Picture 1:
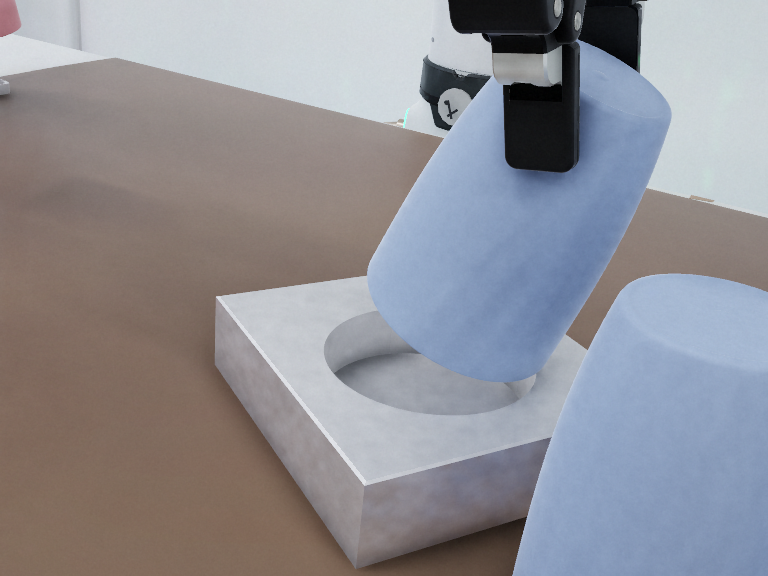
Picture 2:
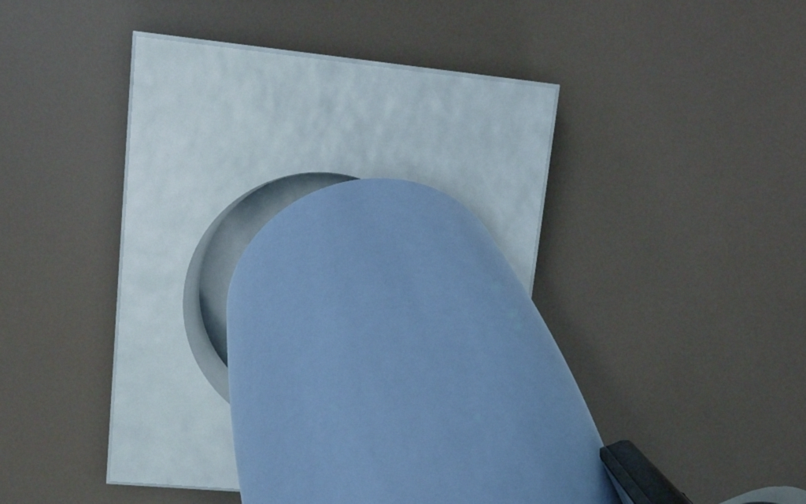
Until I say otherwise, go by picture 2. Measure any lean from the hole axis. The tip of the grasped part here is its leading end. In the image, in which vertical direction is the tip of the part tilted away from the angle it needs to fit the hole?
Up

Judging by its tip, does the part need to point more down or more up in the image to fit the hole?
down

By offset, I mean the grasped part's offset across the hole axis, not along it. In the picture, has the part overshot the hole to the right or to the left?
It has overshot to the right.

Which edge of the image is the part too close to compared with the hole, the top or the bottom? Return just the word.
top

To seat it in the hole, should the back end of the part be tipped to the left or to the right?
left
